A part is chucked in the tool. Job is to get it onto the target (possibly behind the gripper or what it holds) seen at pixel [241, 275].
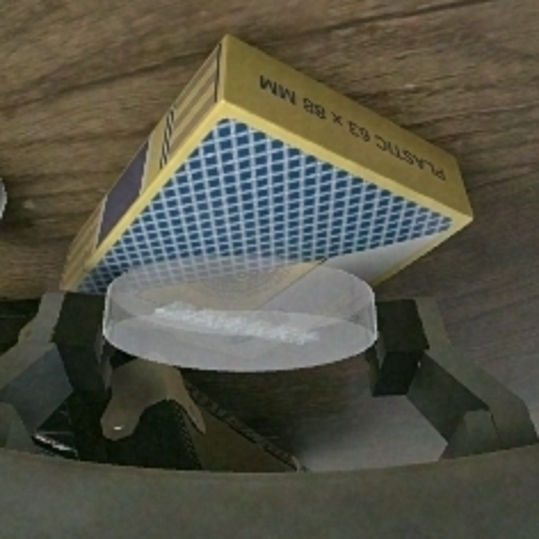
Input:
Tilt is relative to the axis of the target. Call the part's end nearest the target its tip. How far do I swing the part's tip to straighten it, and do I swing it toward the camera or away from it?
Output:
10°, away from the camera
